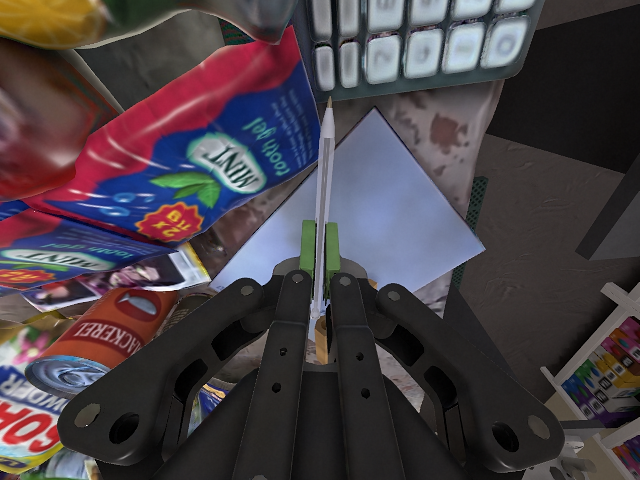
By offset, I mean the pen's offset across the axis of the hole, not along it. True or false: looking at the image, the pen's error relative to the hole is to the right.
False
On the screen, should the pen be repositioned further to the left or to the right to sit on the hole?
It should be repositioned further to the right.
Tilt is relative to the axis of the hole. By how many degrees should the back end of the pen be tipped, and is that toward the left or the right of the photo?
5.3°, toward the left.
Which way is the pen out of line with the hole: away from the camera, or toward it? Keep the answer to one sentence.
It is out of line away from the camera.
